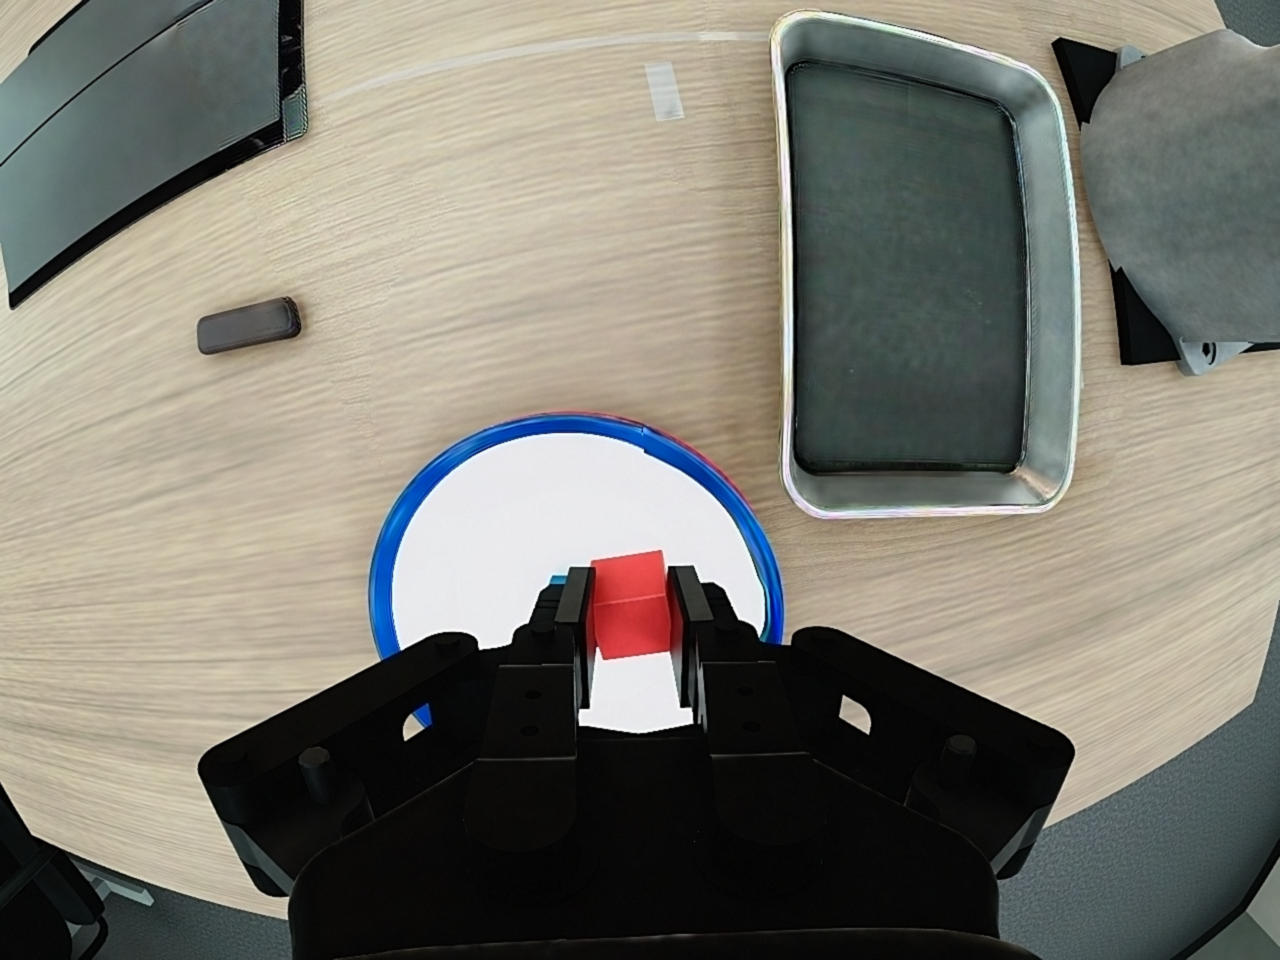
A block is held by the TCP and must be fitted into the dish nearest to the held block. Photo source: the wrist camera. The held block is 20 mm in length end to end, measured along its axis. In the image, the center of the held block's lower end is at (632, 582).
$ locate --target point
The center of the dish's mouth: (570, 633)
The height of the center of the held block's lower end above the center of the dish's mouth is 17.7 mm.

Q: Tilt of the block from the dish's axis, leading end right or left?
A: left
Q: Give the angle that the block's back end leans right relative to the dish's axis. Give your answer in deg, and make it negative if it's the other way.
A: 2
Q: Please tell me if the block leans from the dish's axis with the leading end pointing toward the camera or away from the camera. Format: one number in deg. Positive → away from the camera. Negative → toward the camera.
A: -16
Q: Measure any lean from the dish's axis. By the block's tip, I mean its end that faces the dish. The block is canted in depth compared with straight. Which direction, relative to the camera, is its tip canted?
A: Toward the camera
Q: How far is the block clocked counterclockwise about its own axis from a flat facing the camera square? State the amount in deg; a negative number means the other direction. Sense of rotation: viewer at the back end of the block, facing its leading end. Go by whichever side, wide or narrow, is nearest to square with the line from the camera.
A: 10
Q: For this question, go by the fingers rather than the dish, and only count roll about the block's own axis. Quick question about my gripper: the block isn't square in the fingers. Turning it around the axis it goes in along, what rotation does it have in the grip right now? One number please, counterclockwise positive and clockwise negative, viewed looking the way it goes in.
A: 10°
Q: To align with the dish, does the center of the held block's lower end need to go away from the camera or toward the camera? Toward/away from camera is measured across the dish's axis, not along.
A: away
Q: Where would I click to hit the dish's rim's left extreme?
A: (373, 599)
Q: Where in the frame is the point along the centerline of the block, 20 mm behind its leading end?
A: (632, 628)
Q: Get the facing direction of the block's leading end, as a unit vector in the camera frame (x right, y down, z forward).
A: [-0.02, -0.45, 0.89]
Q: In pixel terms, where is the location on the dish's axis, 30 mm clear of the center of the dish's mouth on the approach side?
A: (559, 679)
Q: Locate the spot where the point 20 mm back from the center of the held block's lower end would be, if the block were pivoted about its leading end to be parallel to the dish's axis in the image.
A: (632, 610)
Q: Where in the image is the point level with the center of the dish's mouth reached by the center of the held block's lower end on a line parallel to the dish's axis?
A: (632, 562)
